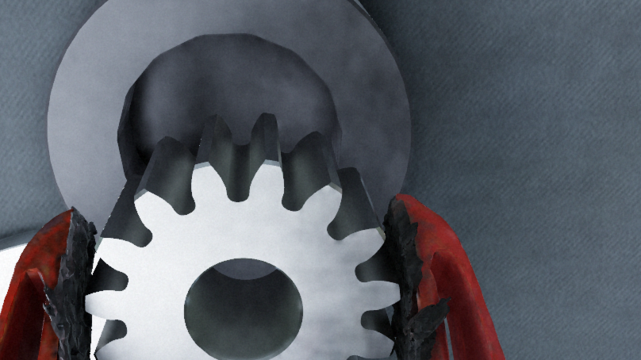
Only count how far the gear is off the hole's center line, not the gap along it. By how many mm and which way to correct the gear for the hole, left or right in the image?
3.8 mm left
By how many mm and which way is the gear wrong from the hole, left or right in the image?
3.8 mm right
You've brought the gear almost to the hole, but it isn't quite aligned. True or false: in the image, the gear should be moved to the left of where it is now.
True
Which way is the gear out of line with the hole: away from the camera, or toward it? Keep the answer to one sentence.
It is out of line away from the camera.
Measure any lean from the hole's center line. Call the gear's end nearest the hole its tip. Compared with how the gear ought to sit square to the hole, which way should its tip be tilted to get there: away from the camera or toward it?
Toward it
